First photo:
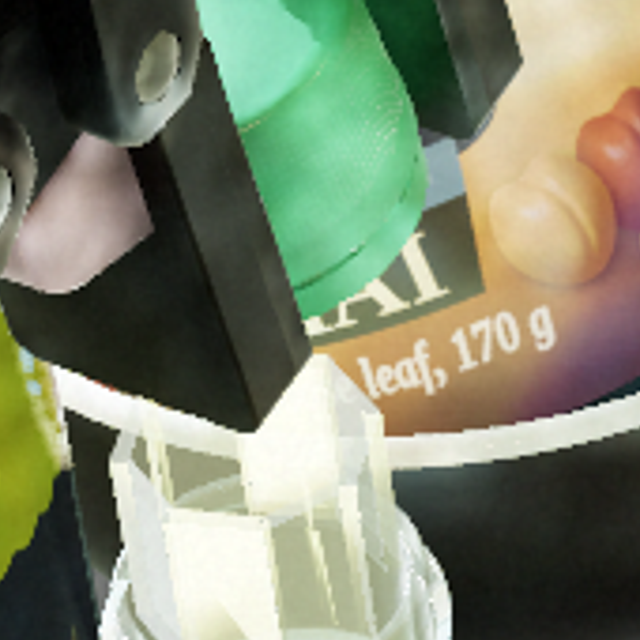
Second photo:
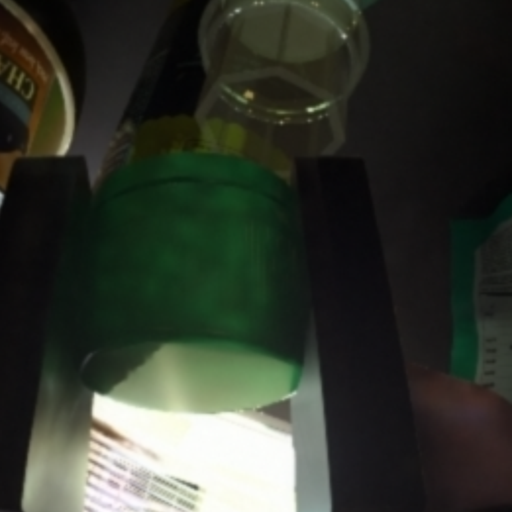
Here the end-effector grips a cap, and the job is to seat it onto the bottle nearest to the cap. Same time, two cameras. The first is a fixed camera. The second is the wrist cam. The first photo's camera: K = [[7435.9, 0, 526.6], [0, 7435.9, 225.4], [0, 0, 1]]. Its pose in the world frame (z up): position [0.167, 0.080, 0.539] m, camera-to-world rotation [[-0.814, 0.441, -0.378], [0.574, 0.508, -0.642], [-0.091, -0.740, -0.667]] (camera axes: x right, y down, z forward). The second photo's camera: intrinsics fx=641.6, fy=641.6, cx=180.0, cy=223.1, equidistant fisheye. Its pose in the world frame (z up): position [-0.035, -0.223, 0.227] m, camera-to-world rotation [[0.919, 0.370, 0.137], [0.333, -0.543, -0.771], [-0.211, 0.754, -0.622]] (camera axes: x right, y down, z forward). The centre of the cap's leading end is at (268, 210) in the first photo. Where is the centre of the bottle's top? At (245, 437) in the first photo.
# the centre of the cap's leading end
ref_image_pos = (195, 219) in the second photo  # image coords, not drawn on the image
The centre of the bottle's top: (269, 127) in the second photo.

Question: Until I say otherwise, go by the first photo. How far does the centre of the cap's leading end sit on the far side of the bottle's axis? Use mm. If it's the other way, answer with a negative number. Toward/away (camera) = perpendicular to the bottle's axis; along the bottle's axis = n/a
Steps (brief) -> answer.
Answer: The first photo: leading end at (268, 210), bottle at (245, 437)
The second photo: leading end at (195, 219), bottle at (269, 127)
Let g be the gap along the axis, d the offset away from the first photo's camera, and s the offset to the right in the first photo
s ≈ 4.2 mm
In the first photo it looks 16.1 mm out along the axis: 0.73 g + 0.68 d = 16.1
In the second photo it looks -6.5 mm across the axis (right is positive): -0.72 d - 0.7 s = -6.5
Solving: g = 17.4 mm, d = 4.9 mm
Answer: 4.9
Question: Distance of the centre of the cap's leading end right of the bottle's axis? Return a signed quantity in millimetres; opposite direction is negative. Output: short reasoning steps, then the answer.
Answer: Leading end at (268, 210), bottle at (245, 437)
Gap along the axis ≈ 17.3 mm
Pushed straight on, it lands at (294, 383)
Its miss has a component of 57.0 px right
Scale that way ≈ 13.48 px/mm
Offset = 57.0 / 13.48 = 4.2 mm
Answer: 4.2
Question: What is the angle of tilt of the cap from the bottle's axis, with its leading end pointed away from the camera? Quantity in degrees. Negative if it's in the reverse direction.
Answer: 4
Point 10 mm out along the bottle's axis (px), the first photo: (229, 338)
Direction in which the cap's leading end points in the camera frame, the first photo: [0.27, 0.66, 0.71]
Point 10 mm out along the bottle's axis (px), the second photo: (260, 181)
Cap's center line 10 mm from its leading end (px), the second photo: (193, 296)
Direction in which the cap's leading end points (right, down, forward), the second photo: [0.04, -0.83, 0.56]
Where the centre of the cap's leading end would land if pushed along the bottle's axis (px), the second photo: (221, 121)
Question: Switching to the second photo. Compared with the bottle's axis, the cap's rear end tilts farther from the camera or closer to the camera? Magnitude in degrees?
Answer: 5° farther
